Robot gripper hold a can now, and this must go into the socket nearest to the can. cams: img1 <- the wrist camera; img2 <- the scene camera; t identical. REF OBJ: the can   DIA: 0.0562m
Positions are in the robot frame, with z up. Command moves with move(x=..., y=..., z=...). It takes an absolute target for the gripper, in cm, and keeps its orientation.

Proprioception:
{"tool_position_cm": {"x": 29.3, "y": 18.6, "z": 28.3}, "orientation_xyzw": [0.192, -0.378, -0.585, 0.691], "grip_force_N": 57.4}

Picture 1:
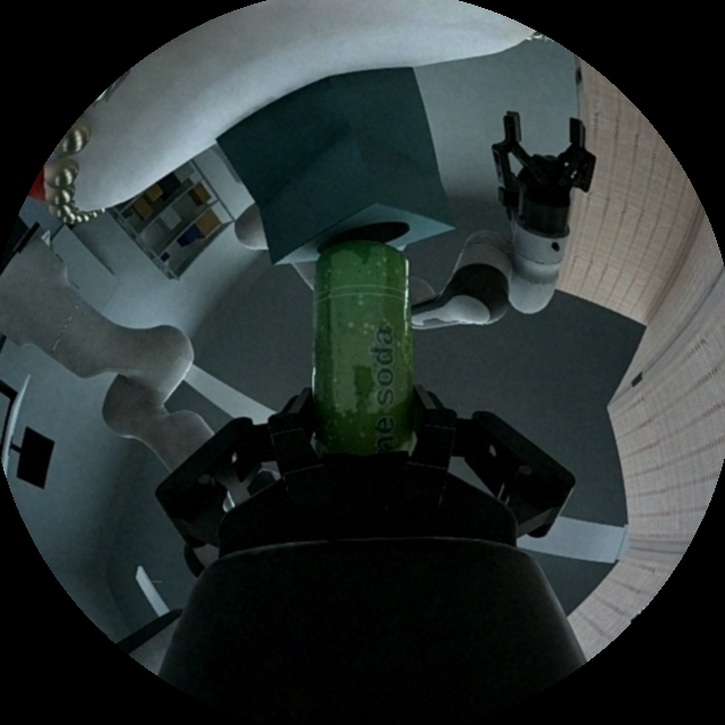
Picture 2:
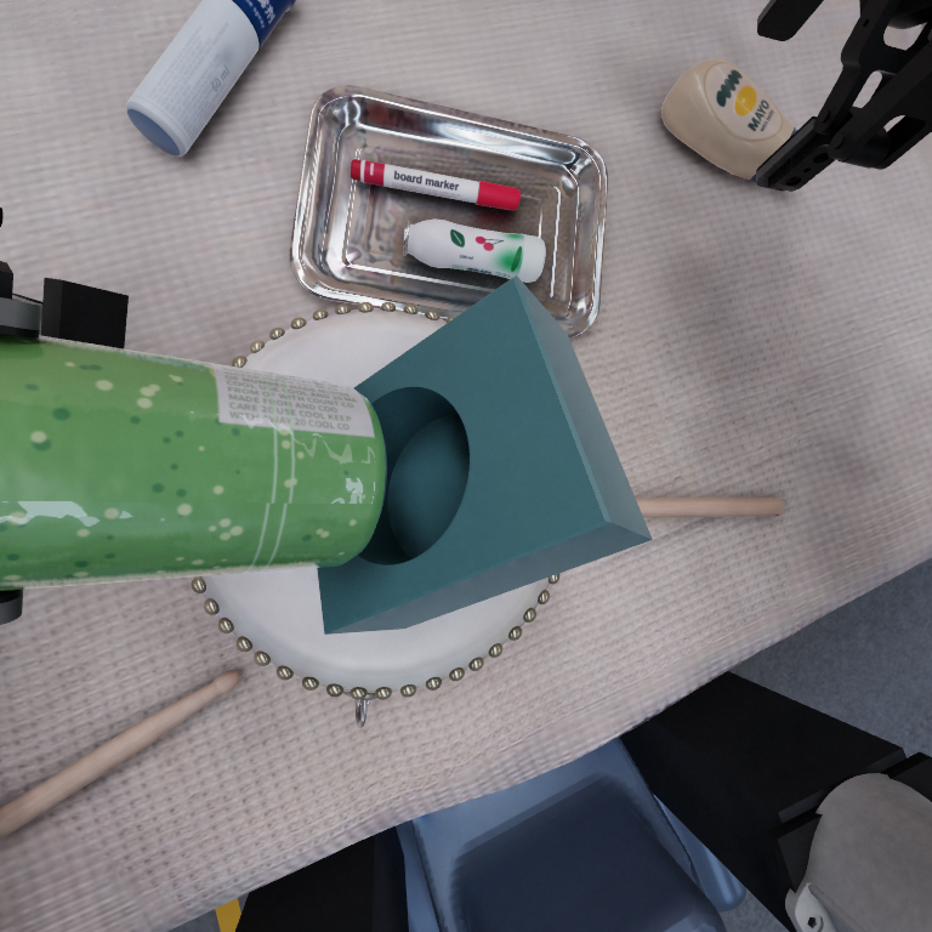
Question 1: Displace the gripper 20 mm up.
move(x=29.3, y=18.6, z=30.3)
